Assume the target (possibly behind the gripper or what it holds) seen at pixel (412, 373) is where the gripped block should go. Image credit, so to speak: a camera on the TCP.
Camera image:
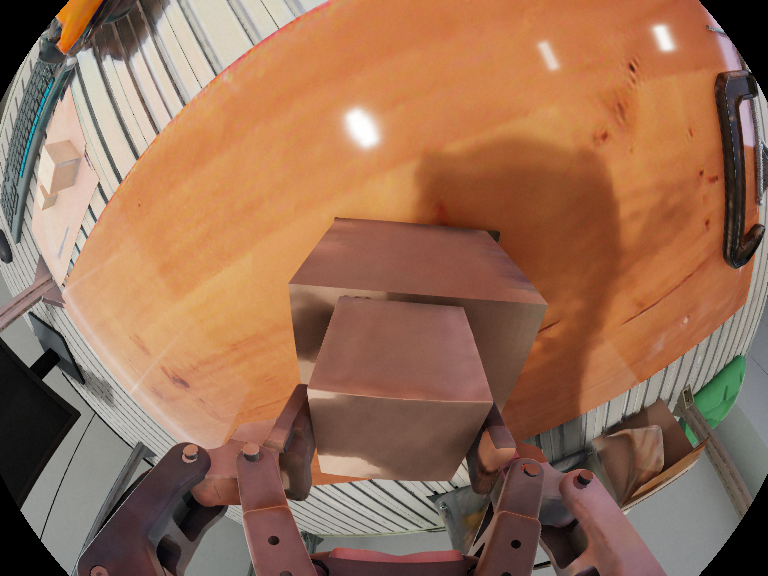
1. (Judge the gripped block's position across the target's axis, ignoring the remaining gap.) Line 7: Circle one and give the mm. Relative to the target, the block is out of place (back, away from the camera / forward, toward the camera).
Forward, toward the camera, 18 mm

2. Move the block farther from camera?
Yes

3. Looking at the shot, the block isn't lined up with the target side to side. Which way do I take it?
Right
